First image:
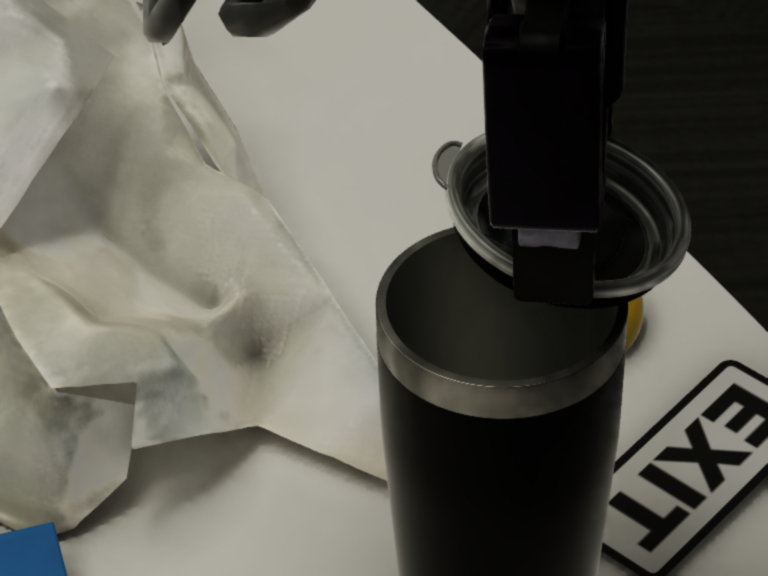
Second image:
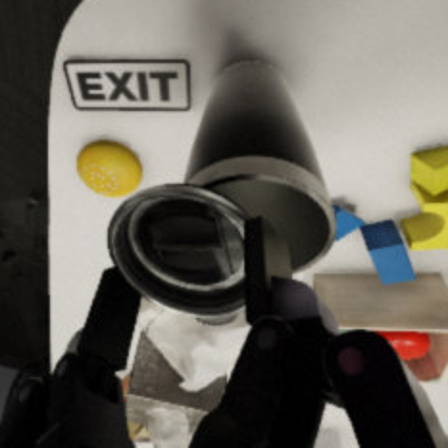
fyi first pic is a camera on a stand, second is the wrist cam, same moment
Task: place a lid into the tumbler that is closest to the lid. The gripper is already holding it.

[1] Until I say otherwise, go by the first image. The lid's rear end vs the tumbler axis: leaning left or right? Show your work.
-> Leading end at [560, 232]
10 mm back along its center line: [568, 206]
If it were straight, that would be at [561, 205]
The difference has a component of 7.3 px right
At about 3.54 px/mm, that's 7.3 / 3.54 = 2.1 mm
Its rear end leans asin(2.1 / 10) = 12° that way, so its leading end points left
Answer: Right
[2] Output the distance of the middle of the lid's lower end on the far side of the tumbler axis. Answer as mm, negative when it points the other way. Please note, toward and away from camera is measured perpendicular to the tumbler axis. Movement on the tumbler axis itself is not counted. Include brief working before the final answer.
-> The first image: leading end at [560, 232], tumbler at [501, 300]
The second image: leading end at [190, 242], tumbler at [251, 234]
Let g be the gap along the axis, d the offset away from the first image's camera, and s the offset to the right in the first image
s ≈ 16.2 mm
In the first image it looks 19.7 mm out along the axis: 0.75 g + 0.66 d - 0.01 s = 19.7
In the second image it looks -27.1 mm across the axis (right is positive): -0.85 d - 0.53 s = -27.1
Solving: g = 7.3 mm, d = 21.8 mm
Answer: 21.8
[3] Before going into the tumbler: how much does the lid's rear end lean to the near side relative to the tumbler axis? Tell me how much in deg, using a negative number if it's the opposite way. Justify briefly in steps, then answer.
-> Leading end at [560, 232]
10 mm back along its center line: [568, 206]
If it were straight, that would be at [561, 205]
The difference has a component of 0.4 px to the near side
At about 2.23 px/mm, that's 0.4 / 2.23 = 0.2 mm
Its rear end leans asin(0.2 / 10) = 1° that way, so its leading end points to the far side
Answer: 1
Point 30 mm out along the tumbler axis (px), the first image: [502, 218]
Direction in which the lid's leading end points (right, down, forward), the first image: [-0.18, 0.72, 0.67]
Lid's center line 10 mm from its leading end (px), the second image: [184, 258]
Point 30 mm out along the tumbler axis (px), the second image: [253, 295]
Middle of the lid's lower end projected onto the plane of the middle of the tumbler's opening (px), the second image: [192, 230]
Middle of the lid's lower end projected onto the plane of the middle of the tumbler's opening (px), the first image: [559, 251]
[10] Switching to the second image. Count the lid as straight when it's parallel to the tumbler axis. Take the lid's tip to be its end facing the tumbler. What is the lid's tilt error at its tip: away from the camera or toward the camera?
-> The tip is off by 10° away from the camera.
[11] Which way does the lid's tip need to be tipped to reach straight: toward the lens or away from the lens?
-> Toward the lens, by 10°.
